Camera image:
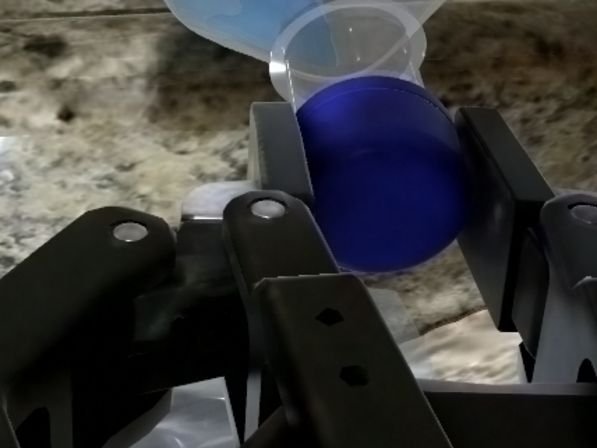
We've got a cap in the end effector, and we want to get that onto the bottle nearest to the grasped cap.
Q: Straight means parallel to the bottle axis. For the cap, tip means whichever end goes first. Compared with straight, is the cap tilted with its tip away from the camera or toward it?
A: It's tilted with its tip away from the camera.

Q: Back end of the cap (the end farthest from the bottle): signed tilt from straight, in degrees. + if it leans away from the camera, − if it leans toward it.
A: -18°

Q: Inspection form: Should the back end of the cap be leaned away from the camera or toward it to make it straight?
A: The back end should be leaned 18° away from the camera.
